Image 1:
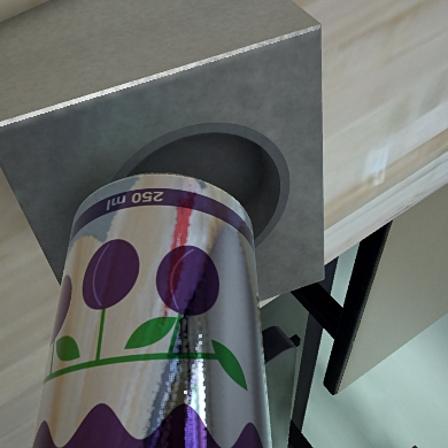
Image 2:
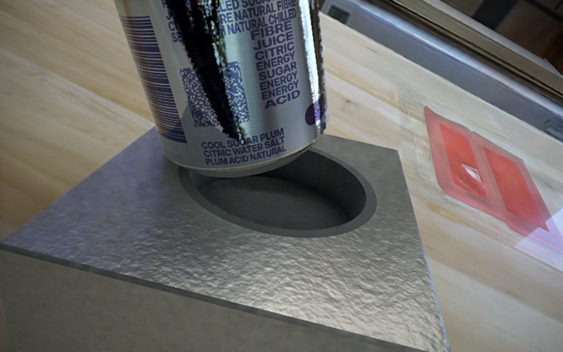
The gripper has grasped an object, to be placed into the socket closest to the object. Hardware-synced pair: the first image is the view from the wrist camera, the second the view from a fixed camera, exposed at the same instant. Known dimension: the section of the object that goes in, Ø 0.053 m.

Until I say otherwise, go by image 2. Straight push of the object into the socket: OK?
No. Swing the object's tail end 18° right and 4° to the far side, pivoting on its leading end. Move the object 11.7 mm right and 6.8 mm to the near side. Then guide it straight in.
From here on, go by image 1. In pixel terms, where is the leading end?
x=163, y=223
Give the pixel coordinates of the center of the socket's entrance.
x=198, y=208
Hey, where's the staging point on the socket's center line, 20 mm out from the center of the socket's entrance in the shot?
x=218, y=250
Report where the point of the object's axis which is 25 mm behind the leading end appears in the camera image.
x=159, y=294
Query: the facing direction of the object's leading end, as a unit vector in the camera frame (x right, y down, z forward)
[0.02, -0.74, 0.67]
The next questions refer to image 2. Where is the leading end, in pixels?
x=249, y=142
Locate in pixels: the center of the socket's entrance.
x=279, y=177
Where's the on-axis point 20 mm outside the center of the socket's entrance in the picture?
x=291, y=118
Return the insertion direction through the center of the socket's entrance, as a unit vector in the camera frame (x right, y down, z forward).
[-0.18, 0.87, 0.46]
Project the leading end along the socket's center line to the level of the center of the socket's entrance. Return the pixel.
x=246, y=161
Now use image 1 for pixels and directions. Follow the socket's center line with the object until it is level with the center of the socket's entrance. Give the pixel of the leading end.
x=157, y=208
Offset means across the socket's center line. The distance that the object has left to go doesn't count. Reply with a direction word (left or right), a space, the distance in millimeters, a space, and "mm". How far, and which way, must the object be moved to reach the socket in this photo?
right 11.7 mm
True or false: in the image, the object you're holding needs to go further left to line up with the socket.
False
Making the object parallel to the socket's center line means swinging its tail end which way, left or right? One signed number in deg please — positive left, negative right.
-18
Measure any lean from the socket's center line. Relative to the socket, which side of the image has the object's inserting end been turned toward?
Right
